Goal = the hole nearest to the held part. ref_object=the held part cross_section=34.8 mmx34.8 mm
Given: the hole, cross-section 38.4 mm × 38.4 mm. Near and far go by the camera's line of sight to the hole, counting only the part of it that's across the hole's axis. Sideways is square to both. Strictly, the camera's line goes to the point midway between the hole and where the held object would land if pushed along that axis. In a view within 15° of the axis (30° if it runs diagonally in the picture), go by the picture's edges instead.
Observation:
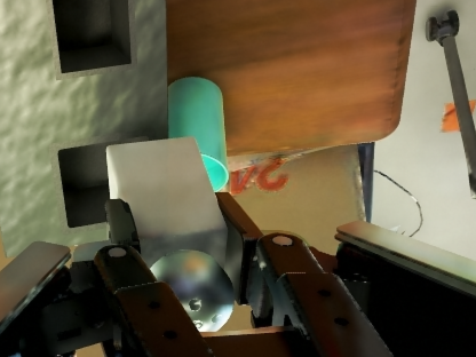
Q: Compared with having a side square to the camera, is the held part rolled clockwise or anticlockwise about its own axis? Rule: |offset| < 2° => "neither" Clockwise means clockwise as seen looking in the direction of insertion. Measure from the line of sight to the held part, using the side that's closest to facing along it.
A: clockwise

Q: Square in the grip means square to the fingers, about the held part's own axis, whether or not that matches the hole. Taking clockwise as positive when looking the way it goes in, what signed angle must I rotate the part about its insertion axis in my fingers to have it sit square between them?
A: 3°

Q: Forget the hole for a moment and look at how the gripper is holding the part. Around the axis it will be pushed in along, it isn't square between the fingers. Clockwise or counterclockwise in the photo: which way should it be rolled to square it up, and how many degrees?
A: clockwise, 3 degrees

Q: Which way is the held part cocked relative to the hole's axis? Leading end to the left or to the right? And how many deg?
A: 8° right

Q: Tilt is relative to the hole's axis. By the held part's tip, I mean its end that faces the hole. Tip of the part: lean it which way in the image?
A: Left
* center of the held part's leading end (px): (151, 178)
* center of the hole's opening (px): (106, 183)
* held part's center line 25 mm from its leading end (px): (162, 213)
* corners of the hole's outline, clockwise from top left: (57, 150), (148, 135), (151, 213), (68, 228)
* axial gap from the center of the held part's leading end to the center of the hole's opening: 12.8 mm
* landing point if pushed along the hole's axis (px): (143, 165)
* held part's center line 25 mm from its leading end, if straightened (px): (170, 209)
